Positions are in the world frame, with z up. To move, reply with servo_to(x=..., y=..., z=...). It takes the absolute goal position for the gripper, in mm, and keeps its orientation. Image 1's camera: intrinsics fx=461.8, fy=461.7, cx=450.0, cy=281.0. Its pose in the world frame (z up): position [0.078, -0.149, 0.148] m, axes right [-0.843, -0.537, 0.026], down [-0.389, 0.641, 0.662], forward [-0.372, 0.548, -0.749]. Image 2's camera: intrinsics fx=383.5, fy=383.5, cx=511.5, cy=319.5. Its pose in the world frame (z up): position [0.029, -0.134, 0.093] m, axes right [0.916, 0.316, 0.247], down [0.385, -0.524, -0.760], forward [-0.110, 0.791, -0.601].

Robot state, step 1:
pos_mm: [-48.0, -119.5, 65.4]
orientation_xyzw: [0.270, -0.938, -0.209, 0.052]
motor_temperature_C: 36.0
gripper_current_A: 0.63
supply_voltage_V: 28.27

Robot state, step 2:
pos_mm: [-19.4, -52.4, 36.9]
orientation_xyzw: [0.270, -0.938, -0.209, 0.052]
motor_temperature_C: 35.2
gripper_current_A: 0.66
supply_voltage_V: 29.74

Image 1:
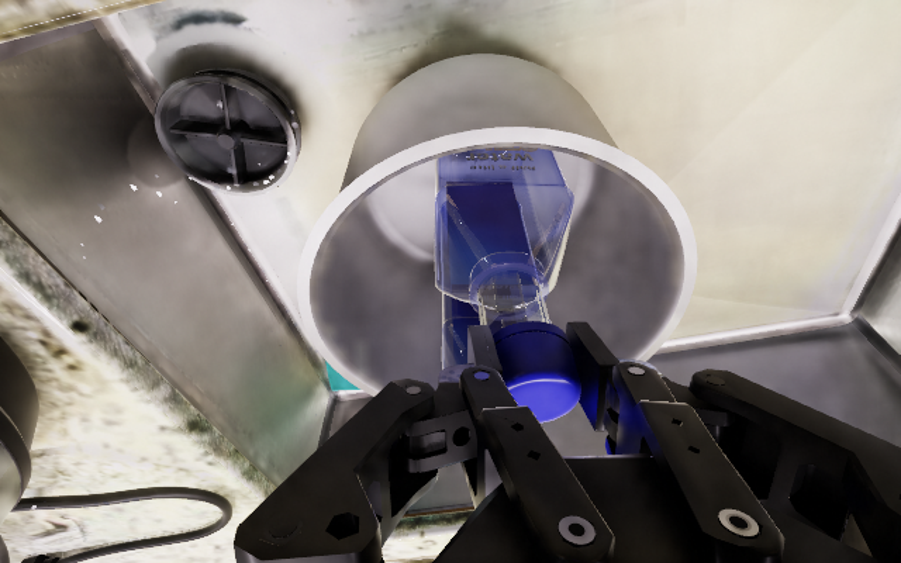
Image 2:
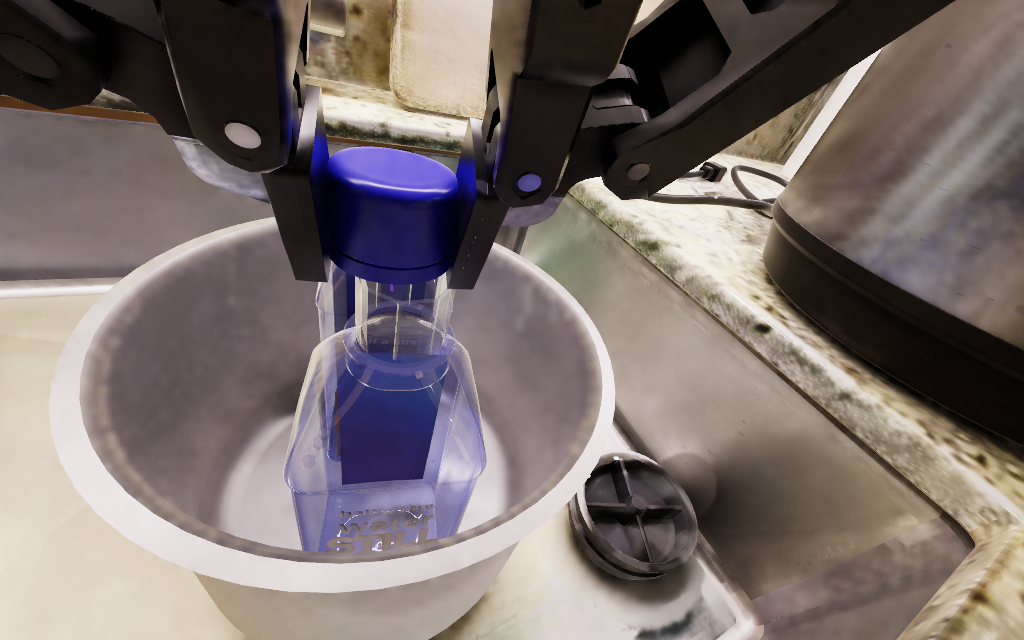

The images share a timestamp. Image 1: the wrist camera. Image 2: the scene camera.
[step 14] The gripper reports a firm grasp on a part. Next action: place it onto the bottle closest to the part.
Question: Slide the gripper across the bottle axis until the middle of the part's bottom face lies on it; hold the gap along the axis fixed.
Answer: servo_to(x=-13.1, y=-54.9, z=36.9)
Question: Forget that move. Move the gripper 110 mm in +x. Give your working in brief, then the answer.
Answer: Now at [-19.4, -52.4, 36.9]
Move by [110.0, 0.0, 0.0]
x: -19.4 + 110.0 = 90.6
y: -52.4 + 0.0 = -52.4
z: 36.9 + 0.0 = 36.9
Final answer: servo_to(x=90.6, y=-52.4, z=36.9)
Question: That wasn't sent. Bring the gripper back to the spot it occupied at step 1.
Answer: servo_to(x=-48.0, y=-119.5, z=65.4)
